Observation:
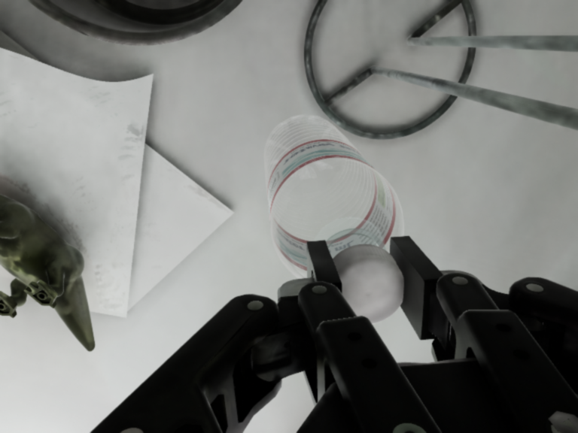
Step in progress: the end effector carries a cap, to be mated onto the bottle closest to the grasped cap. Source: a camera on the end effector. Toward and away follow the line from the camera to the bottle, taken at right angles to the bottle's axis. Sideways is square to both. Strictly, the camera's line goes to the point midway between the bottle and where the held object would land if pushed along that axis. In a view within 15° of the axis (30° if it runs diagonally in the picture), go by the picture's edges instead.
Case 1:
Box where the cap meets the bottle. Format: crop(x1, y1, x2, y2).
crop(270, 200, 420, 350)
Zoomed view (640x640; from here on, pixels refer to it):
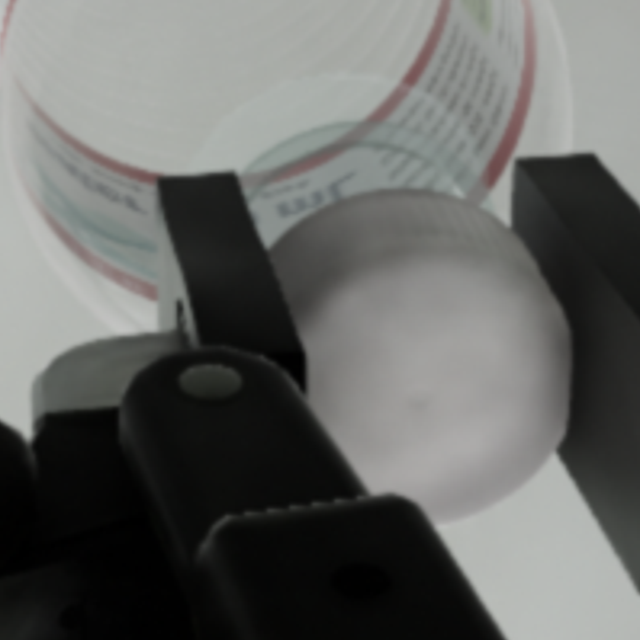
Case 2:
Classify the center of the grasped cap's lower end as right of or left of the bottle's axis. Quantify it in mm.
right, 0.5 mm
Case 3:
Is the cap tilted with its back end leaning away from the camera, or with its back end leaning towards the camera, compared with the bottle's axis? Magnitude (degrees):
towards, 2.9 deg
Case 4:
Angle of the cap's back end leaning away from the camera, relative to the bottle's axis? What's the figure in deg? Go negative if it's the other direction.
-2.9
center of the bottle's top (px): (352, 264)
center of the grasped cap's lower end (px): (390, 332)
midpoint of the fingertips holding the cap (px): (370, 259)
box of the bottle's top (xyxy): [202, 125, 500, 395]
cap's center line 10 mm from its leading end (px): (416, 390)
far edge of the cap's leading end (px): (447, 455)
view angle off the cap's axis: 30.5 deg
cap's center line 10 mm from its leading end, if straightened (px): (419, 394)
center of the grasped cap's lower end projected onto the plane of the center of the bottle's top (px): (357, 262)
